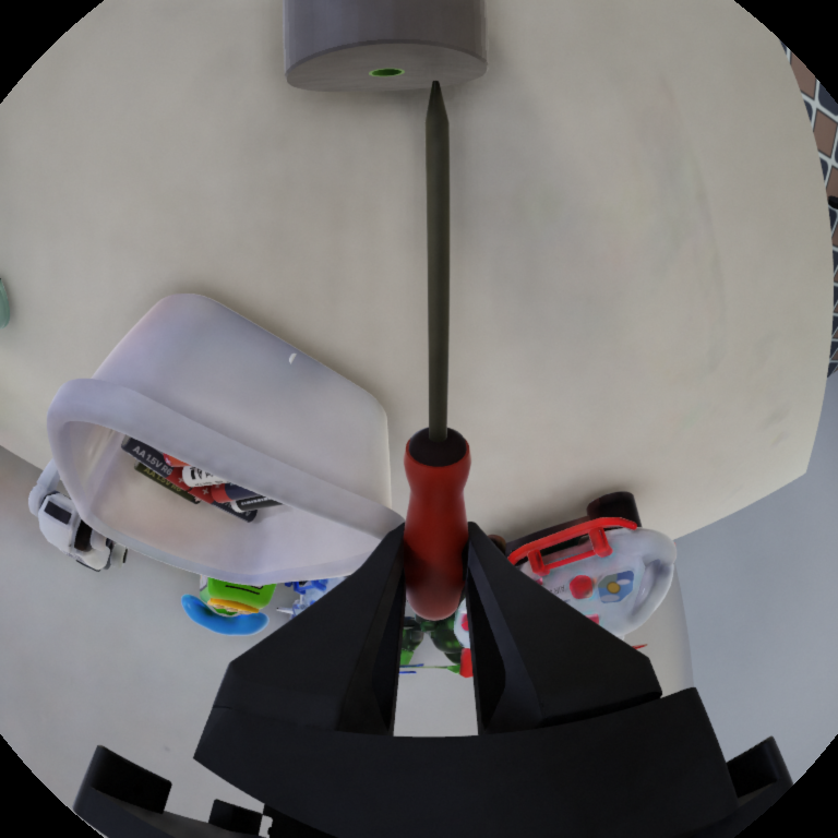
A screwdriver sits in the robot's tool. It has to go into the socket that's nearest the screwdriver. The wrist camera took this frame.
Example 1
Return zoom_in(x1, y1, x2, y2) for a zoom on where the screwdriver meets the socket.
zoom_in(350, 50, 550, 250)
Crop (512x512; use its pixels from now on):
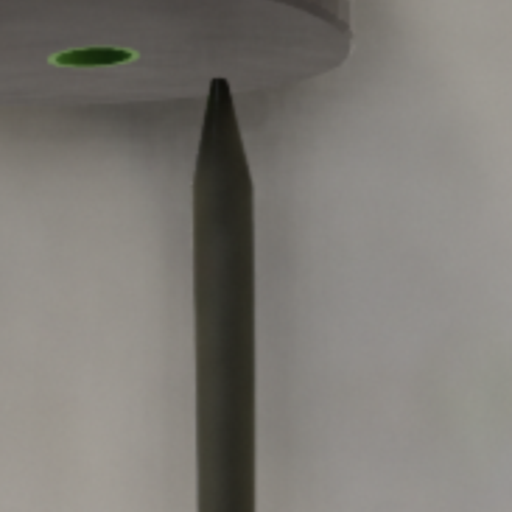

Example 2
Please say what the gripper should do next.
Tilt the screwdriver's back end 6° away from the viewer, pivoting on its leading end. Move the screwdriver 8 mm to the left and 2 mm away from the viewer. Then guide it straight in.
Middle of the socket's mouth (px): [93, 57]
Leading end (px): [219, 80]
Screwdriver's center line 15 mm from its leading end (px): [223, 287]
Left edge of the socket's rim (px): [54, 60]
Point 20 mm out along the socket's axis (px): [104, 324]
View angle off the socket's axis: 75°
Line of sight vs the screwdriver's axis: 71°
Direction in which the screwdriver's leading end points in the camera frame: [-0.02, -0.83, -0.56]
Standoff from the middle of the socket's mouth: 3 mm
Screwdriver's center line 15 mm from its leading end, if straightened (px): [223, 288]
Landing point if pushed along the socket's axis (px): [218, 45]
